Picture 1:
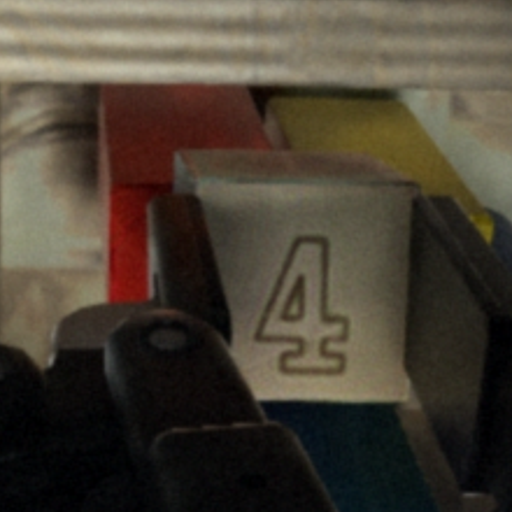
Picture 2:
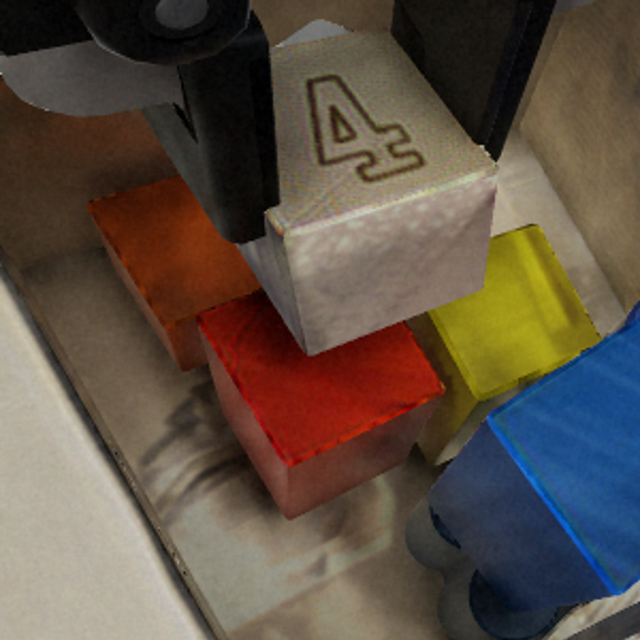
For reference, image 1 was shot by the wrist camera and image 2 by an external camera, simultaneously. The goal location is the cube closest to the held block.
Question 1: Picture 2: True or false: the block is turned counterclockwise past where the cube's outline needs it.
False
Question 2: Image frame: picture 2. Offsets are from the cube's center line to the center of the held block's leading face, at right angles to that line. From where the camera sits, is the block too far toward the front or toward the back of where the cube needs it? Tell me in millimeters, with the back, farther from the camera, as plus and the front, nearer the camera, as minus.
+12.8 mm
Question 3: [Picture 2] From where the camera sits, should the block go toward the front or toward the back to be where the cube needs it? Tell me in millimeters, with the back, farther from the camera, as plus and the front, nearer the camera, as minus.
-12.8 mm
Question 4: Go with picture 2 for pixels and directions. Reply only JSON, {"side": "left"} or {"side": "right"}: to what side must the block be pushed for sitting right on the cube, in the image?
{"side": "left"}
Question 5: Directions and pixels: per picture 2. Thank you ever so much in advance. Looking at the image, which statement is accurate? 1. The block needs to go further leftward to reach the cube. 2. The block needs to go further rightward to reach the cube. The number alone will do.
1
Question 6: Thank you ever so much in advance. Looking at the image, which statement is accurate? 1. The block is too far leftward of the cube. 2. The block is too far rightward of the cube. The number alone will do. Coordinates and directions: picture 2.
2
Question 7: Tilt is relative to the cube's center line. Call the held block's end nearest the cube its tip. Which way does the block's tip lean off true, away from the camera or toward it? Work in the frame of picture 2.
Toward
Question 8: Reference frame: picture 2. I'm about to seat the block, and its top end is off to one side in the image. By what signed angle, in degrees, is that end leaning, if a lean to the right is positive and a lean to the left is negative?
-7.8°
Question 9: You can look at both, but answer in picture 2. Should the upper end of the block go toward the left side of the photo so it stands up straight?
No
